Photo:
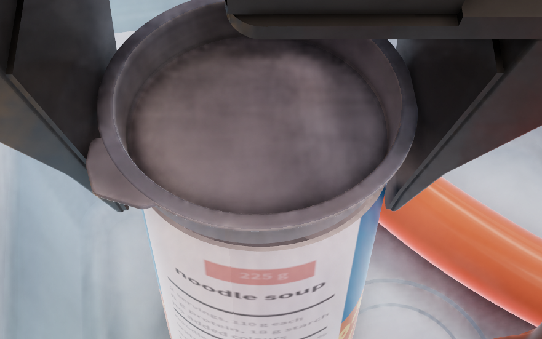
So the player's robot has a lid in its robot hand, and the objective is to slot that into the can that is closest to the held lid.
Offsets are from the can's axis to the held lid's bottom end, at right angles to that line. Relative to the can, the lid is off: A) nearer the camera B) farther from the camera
A
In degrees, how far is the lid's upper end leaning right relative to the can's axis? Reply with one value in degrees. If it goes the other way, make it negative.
0
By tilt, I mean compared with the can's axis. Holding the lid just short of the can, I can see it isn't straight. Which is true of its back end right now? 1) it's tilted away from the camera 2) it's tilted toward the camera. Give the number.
2
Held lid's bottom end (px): (257, 127)
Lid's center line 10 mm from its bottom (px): (257, 97)
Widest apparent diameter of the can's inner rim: 250 px
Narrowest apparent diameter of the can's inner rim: 184 px
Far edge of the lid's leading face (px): (257, 36)
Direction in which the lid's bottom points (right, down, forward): [0.00, 0.60, 0.80]
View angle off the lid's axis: 39°
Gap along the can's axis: 10.4 mm
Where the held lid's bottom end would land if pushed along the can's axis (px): (257, 158)
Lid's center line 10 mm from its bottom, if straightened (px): (257, 94)
